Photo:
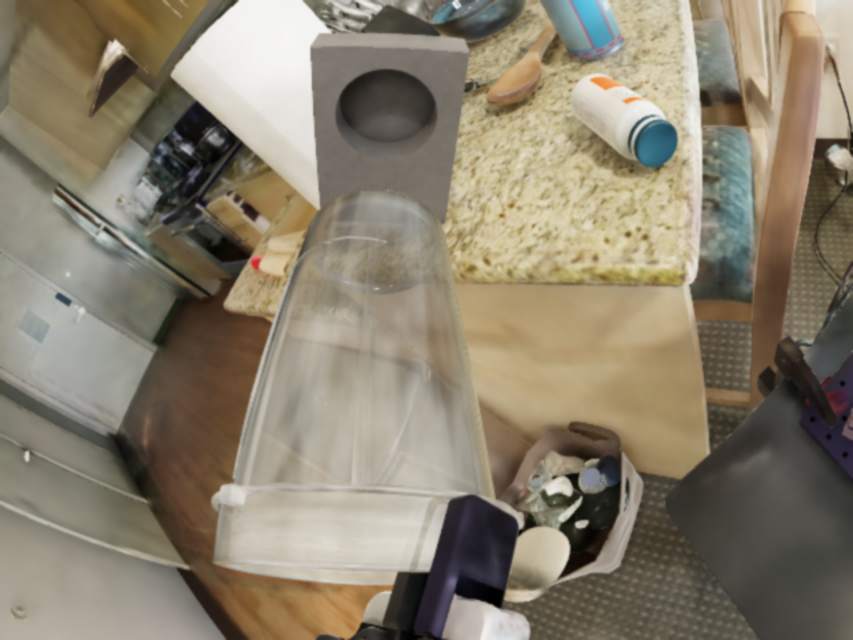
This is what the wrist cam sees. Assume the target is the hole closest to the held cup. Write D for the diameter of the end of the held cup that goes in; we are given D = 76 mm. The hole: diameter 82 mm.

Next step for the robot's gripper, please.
Swing the held cup's back end 2 deg toward the viewer, pivoting on its leading end. Move the held cup 3.8 mm away from the viewer. Then slide it straight in.
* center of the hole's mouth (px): [386, 116]
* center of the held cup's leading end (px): [376, 241]
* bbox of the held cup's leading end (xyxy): [309, 187, 444, 285]
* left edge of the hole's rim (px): [335, 113]
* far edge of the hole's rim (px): [382, 158]
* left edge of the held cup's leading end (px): [309, 238]
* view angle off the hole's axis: 25 deg
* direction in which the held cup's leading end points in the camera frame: [-0.03, -0.80, 0.59]
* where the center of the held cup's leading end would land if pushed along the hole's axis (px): [386, 111]
